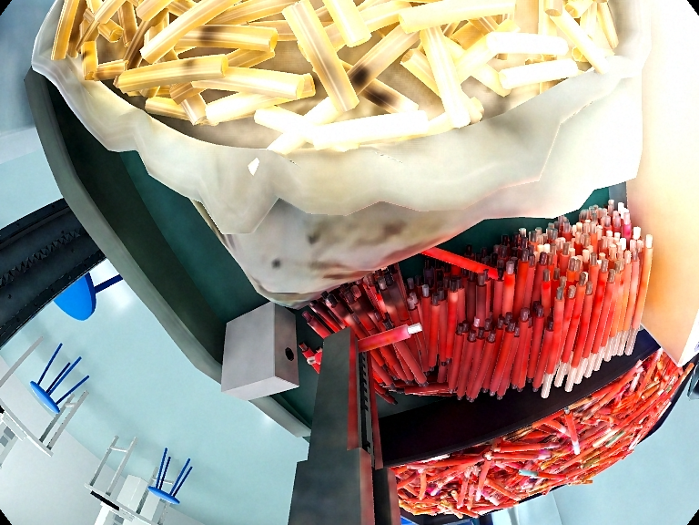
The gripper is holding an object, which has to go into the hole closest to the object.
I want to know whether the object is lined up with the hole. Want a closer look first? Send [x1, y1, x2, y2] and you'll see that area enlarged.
[250, 300, 350, 400]
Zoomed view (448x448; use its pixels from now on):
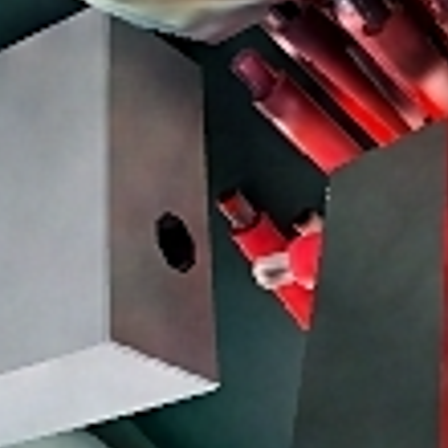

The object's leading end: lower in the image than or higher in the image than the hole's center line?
Lower

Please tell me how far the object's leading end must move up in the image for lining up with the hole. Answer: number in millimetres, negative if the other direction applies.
6.0

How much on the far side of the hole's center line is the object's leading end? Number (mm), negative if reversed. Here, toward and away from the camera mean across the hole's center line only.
-4.9

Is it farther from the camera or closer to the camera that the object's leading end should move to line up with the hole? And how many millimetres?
4.9 mm farther

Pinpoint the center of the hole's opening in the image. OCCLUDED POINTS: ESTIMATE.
(175, 242)

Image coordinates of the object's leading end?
(261, 274)

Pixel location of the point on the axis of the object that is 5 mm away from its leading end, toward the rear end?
(301, 263)

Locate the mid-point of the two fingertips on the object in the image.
(436, 209)

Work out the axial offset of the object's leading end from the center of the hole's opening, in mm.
11.3

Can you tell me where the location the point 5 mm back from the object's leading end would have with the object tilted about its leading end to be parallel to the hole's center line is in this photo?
(303, 259)
